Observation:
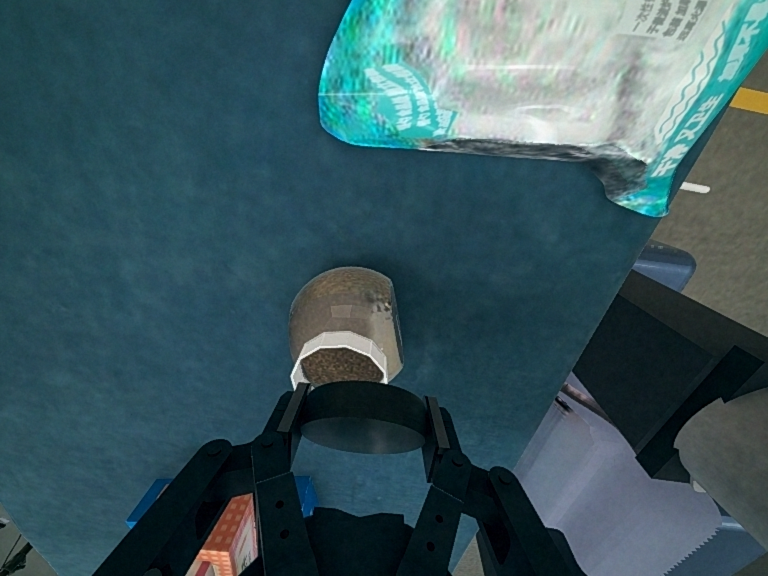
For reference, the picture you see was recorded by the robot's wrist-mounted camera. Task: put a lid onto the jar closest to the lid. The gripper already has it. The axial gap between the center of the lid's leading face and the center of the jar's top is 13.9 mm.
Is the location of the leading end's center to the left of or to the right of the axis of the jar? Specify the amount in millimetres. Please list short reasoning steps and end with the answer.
Leading end at [366, 405], jar at [339, 383]
Gap along the axis ≈ 13.9 mm
Pushed straight on, it lands at [367, 386]
Its miss has a component of 28.3 px to the right
Scale that way ≈ 1.67 px/mm
Offset = 28.3 / 1.67 = 16.9 mm
Answer: Right, 16.9 mm
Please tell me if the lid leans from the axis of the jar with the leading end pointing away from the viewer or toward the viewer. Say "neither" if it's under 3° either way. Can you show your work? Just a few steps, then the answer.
If it were straight, the lid would be seen about 49° from end-on
It's seen about 70° from end-on
Its tail end leans 70 - 49 = 21° away from the viewer, so its leading end points toward the viewer
Answer: Toward
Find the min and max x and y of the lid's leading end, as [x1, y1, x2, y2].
[307, 379, 424, 424]
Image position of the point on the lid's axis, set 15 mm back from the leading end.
[363, 434]
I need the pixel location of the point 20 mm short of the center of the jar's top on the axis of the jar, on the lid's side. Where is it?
[333, 411]
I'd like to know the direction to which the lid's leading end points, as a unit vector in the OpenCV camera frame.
[0.06, -0.74, 0.67]
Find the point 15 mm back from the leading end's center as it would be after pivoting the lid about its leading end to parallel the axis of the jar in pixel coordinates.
[363, 429]
